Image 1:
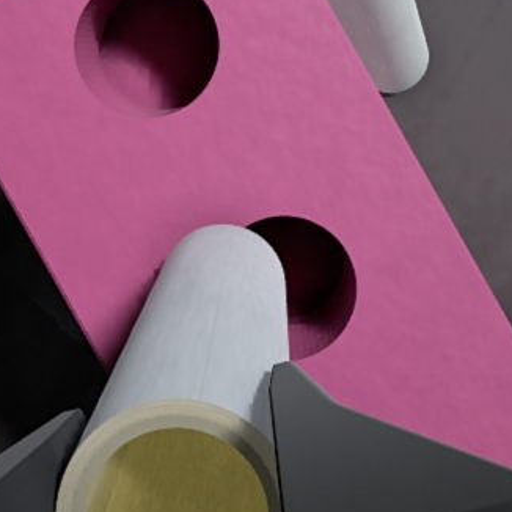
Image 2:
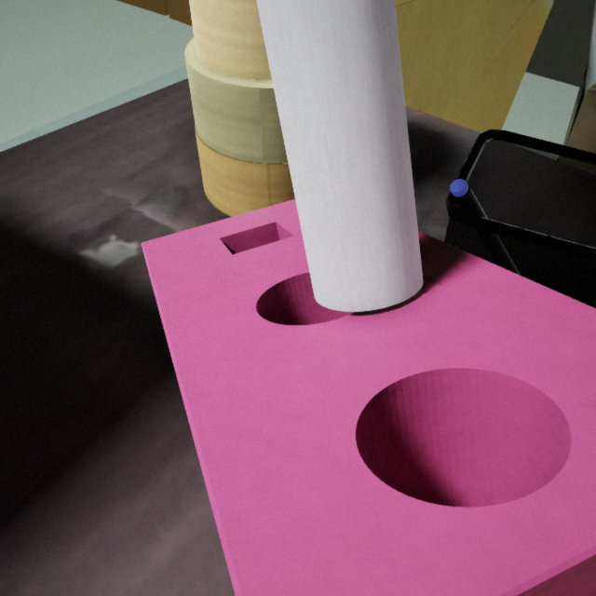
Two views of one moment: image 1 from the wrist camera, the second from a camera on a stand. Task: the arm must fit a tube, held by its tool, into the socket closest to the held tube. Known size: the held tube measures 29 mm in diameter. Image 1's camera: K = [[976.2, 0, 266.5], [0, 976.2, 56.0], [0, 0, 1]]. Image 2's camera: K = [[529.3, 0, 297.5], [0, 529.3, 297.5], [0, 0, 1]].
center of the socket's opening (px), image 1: (284, 288)
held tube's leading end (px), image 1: (222, 286)
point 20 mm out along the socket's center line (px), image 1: (285, 310)
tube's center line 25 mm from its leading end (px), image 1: (216, 317)
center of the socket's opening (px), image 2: (316, 294)
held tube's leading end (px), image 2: (367, 286)
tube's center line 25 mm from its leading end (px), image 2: (354, 195)
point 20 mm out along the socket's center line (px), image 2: (302, 225)
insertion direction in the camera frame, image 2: [0.19, 0.89, 0.42]
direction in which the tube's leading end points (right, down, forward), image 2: [0.19, 0.90, 0.40]
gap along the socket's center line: 1 mm
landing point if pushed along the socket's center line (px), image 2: (368, 290)
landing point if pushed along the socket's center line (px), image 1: (222, 285)

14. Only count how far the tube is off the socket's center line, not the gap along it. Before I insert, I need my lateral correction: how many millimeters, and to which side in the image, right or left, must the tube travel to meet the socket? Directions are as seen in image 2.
14 mm, left

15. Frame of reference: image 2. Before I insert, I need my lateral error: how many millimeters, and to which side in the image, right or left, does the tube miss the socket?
14 mm, right

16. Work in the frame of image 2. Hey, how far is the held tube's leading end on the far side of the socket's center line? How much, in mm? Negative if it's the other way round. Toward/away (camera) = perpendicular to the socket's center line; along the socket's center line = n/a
-3

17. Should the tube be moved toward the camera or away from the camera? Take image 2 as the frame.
away from the camera
